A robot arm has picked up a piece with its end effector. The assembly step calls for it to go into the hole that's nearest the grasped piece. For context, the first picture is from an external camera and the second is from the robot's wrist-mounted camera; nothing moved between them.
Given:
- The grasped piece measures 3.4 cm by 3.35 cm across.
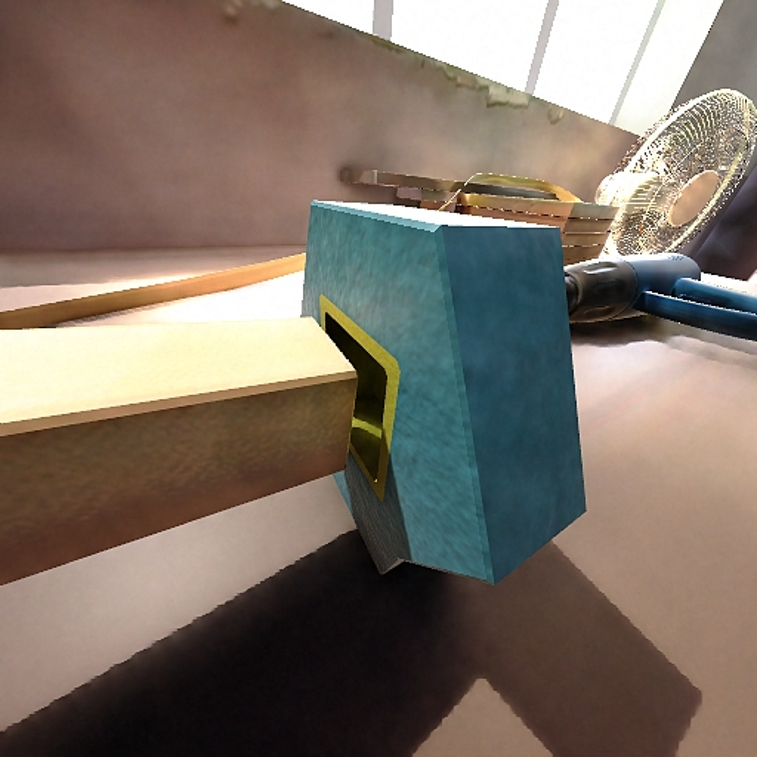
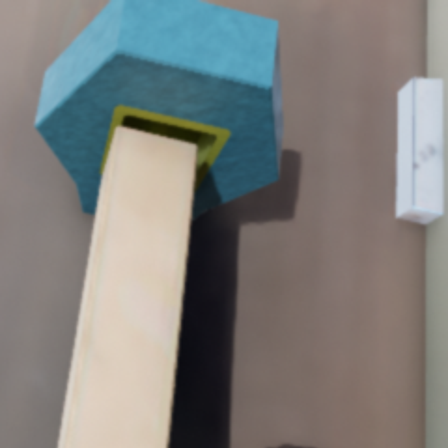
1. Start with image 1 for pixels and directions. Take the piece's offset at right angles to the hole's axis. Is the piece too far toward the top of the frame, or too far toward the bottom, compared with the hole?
Too far toward the top
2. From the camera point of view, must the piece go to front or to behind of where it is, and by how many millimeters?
To front, 3.9 mm
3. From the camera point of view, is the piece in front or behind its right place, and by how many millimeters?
Behind, 3.9 mm
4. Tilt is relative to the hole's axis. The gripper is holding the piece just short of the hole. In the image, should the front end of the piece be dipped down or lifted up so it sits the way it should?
up
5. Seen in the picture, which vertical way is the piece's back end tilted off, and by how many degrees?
Up, 4°
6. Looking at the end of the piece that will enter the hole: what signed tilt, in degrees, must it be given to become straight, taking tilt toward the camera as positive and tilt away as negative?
3°
